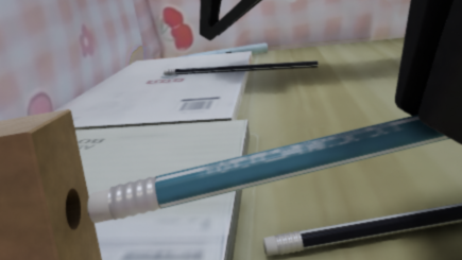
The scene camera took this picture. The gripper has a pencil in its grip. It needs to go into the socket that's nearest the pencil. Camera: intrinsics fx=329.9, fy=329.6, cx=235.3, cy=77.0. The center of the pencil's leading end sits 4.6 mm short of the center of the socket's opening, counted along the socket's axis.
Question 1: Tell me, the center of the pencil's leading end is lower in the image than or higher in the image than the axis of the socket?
lower
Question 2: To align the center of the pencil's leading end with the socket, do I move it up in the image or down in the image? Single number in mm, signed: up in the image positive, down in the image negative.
0.7
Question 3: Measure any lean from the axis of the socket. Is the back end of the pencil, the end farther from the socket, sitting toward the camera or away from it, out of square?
Toward the camera
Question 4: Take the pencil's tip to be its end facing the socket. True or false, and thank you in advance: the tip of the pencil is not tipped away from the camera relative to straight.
False
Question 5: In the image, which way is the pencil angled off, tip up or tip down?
Tip down
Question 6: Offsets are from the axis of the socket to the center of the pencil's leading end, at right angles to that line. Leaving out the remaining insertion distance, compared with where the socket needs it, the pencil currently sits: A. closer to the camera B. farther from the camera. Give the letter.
A
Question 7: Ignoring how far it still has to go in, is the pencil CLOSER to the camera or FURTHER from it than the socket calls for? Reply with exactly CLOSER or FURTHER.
CLOSER
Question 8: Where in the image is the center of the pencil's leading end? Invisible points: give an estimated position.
[91, 208]
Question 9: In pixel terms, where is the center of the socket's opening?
[73, 208]
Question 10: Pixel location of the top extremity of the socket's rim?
[72, 188]
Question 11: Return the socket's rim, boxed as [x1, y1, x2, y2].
[65, 188, 80, 229]
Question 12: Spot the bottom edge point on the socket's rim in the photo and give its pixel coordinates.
[74, 230]
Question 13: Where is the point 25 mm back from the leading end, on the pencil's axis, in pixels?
[201, 182]
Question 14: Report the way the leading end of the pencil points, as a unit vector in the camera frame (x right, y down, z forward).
[-0.97, 0.21, -0.07]
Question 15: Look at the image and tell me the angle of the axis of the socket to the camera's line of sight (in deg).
70.1
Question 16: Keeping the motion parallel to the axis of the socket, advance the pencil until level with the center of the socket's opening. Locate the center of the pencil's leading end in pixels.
[70, 212]
